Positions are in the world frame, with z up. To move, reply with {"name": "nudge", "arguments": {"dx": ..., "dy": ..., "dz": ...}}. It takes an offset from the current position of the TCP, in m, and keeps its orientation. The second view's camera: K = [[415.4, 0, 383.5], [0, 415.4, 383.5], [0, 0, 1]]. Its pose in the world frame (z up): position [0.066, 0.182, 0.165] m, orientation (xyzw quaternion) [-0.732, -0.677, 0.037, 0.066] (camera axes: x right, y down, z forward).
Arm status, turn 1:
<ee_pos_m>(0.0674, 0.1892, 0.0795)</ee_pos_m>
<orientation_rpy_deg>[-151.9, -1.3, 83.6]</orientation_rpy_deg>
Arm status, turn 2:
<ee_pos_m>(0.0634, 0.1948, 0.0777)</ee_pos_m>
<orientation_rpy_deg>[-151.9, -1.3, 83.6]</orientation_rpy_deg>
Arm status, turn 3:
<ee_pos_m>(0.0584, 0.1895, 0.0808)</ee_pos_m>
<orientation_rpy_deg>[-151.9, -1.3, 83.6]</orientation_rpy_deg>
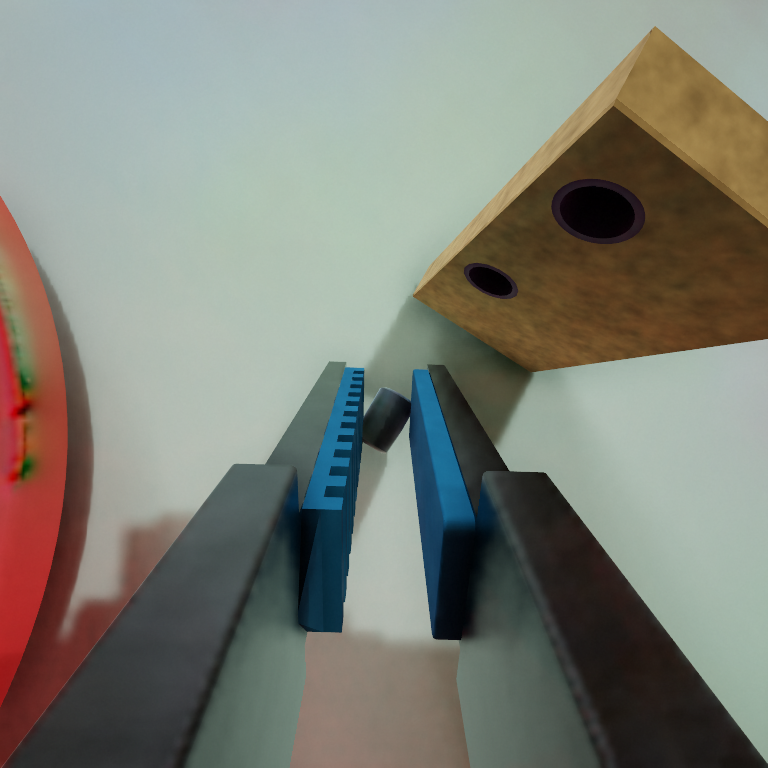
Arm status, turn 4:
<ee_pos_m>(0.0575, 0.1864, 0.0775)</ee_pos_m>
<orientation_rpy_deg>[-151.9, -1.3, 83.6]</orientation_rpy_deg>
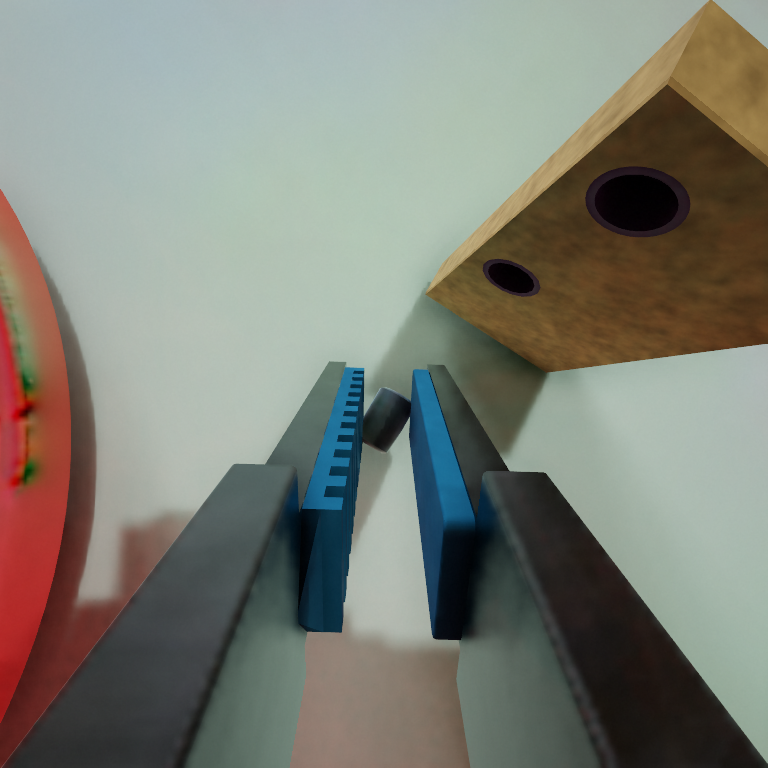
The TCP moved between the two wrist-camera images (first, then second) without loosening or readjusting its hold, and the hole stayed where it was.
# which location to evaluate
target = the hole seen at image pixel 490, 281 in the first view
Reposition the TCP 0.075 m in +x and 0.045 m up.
{"name": "nudge", "arguments": {"dx": 0.0750, "dy": 0.0000, "dz": 0.0450}}
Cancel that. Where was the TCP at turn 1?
(0.0674, 0.1892, 0.0795)
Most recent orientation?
[-151.9, -1.3, 83.6]
